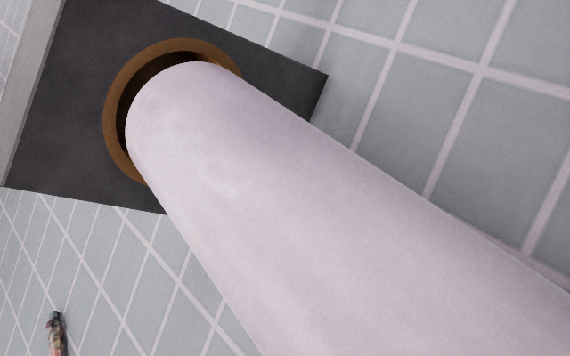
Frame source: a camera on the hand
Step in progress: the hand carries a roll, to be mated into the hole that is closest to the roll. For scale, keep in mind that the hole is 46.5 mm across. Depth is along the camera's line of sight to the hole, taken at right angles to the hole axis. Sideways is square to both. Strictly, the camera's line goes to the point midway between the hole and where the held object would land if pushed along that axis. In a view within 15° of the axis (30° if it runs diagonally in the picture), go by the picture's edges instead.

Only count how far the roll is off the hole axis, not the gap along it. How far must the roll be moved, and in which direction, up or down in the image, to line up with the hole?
0.7 mm up

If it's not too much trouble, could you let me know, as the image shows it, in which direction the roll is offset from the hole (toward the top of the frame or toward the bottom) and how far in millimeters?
Toward the bottom of the frame, 0.7 mm

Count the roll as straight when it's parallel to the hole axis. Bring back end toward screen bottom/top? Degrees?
Toward screen top, 4.5°

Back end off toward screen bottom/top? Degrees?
Toward screen bottom, 4.5°

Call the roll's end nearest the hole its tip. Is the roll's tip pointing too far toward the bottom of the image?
No

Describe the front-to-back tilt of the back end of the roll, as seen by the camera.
Leaning toward the camera
